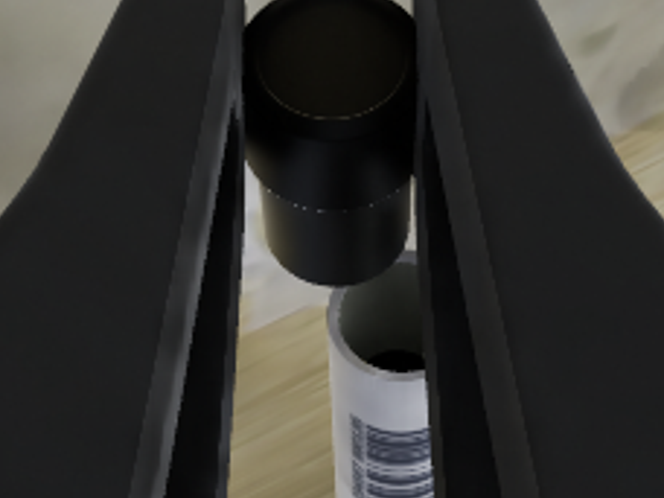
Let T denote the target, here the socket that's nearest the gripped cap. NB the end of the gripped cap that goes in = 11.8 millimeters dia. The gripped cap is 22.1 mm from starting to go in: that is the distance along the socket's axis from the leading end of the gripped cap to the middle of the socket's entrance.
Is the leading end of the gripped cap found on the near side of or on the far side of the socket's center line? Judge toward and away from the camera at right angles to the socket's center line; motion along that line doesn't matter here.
Near side
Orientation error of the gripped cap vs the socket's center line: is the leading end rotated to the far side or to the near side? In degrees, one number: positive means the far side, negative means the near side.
1.7
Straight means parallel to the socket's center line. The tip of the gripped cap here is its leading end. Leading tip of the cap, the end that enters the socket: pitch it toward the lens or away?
Toward the lens
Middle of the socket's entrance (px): (402, 313)
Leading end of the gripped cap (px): (337, 225)
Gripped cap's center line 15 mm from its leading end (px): (334, 125)
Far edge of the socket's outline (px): (401, 256)
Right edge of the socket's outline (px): (467, 312)
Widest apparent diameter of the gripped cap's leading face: 146 px
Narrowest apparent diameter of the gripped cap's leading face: 127 px
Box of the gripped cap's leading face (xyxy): [264, 163, 410, 291]
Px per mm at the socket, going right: 10.7
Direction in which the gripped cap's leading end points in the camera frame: [-0.02, 0.53, 0.84]
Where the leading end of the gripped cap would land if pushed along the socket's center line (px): (341, 349)
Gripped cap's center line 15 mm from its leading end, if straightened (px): (333, 120)
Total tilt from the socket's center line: 1.7 degrees
